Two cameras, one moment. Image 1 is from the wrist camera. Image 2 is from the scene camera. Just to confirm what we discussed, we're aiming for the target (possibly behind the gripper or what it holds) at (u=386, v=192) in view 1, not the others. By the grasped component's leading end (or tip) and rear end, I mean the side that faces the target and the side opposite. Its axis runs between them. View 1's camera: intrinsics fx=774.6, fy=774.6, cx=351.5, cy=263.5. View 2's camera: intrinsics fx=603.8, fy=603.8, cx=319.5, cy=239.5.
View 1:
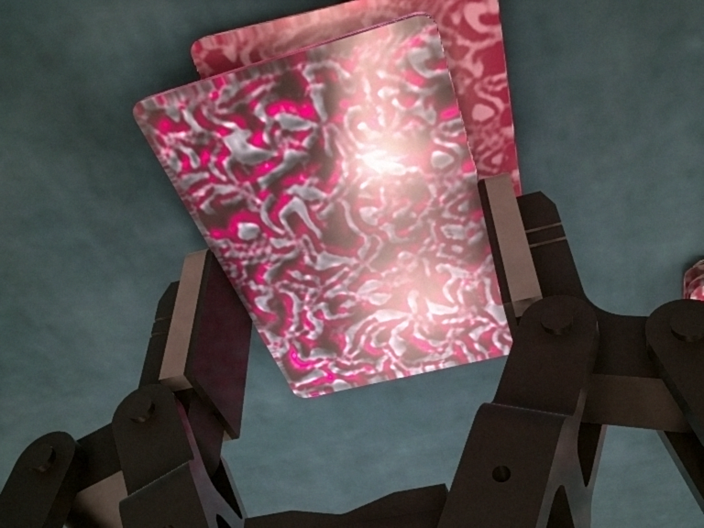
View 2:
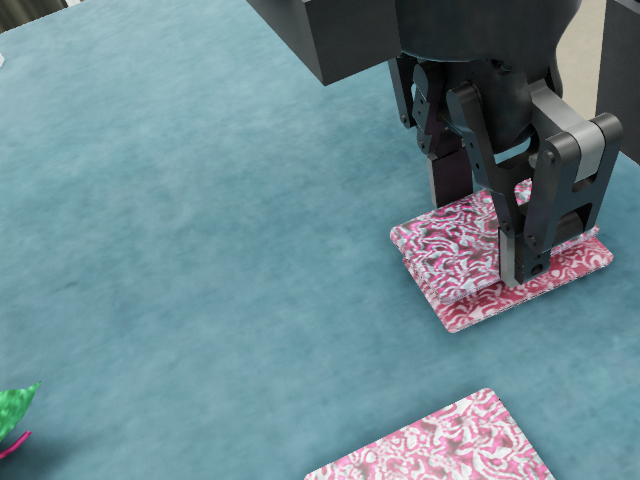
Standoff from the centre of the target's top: 9.8 mm
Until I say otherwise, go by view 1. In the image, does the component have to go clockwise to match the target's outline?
Yes.
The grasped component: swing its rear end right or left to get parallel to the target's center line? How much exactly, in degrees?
Right, 1°
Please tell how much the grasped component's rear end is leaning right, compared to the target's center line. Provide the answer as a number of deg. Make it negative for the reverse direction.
-1
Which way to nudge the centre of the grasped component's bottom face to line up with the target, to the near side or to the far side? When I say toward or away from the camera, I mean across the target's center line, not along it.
Near side
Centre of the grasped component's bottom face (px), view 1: x=353, y=237
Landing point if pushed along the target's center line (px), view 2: x=490, y=246
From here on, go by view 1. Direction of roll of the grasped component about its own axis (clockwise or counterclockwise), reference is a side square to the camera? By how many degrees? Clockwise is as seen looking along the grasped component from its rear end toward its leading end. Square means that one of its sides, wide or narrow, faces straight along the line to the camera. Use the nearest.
Counterclockwise, 18°
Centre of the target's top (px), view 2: x=503, y=255
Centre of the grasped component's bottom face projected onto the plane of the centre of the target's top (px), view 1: x=352, y=208
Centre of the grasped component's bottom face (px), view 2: x=489, y=234
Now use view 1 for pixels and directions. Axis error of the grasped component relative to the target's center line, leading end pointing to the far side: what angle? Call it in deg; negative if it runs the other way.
+3
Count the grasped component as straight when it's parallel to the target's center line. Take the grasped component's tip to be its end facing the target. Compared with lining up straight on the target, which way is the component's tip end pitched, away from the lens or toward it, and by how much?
Away from the lens, 3°
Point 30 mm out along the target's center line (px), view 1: x=395, y=290
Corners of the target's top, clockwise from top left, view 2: x=401, y=252, x=548, y=190, x=617, y=258, x=451, y=330
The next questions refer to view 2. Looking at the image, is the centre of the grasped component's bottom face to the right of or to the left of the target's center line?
Left
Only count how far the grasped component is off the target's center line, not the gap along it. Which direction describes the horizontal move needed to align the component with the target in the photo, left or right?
Right
